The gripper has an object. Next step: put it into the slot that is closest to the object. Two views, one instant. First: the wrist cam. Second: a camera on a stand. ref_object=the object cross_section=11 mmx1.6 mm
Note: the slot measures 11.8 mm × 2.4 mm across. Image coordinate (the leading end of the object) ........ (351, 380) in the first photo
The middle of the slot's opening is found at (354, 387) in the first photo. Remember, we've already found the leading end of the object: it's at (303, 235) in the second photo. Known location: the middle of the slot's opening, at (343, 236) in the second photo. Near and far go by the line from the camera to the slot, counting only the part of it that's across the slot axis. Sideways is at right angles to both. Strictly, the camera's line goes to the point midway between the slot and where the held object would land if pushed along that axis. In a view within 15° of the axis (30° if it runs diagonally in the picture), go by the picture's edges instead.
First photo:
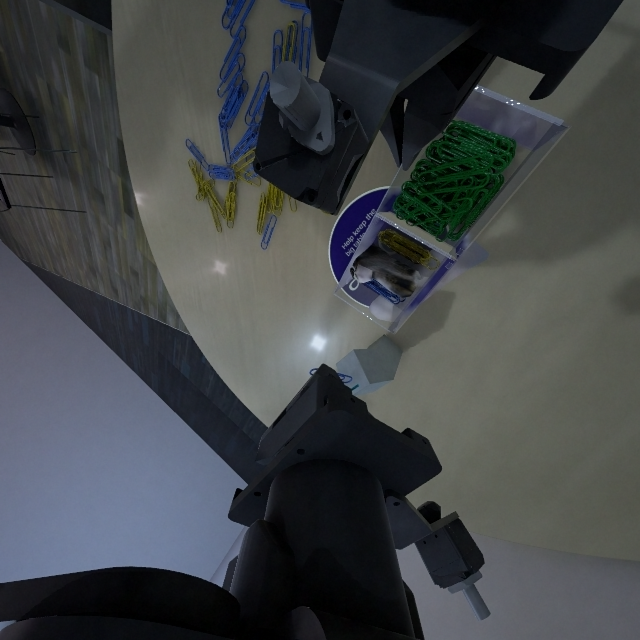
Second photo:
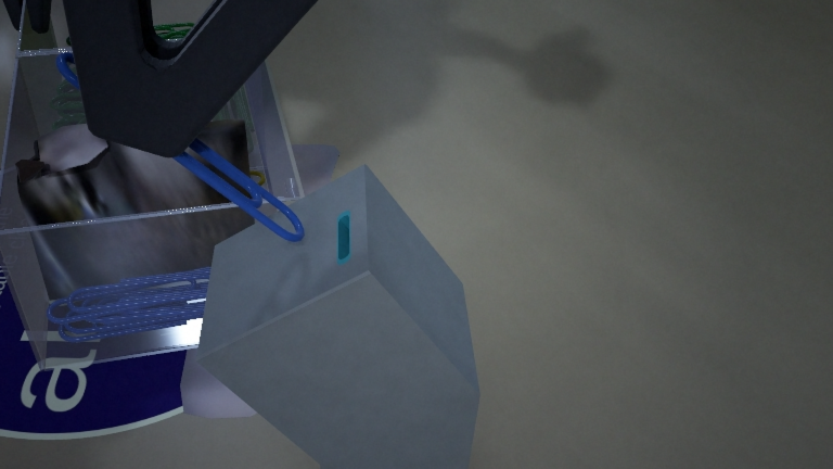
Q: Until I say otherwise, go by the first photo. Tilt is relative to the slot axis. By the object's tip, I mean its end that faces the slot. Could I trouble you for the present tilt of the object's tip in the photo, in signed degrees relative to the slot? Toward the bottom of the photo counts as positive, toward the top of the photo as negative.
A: +16°

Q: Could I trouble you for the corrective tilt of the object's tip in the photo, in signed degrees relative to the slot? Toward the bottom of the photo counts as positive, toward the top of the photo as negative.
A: -16°

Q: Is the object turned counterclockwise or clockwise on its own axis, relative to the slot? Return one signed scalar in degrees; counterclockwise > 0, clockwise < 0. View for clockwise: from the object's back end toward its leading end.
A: 9

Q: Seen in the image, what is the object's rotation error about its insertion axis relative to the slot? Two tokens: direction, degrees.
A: anticlockwise 9

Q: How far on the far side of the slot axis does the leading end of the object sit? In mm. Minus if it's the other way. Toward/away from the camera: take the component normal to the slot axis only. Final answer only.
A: 0.4

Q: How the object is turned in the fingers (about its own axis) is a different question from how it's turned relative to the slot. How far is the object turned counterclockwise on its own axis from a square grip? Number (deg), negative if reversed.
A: -6
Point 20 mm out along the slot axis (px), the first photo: (340, 390)
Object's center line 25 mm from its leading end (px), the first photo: (332, 375)
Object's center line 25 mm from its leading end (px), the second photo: (190, 152)
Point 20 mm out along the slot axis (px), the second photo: (276, 160)
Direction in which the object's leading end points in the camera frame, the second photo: [0.72, 0.57, 0.40]
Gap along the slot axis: 3.1 mm
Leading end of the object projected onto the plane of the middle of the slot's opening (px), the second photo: (313, 246)
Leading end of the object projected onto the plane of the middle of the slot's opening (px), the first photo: (353, 380)

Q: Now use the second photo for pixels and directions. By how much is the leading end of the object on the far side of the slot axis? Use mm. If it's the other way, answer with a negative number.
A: 4.6

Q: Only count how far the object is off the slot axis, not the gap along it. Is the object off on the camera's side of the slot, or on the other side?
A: the other side
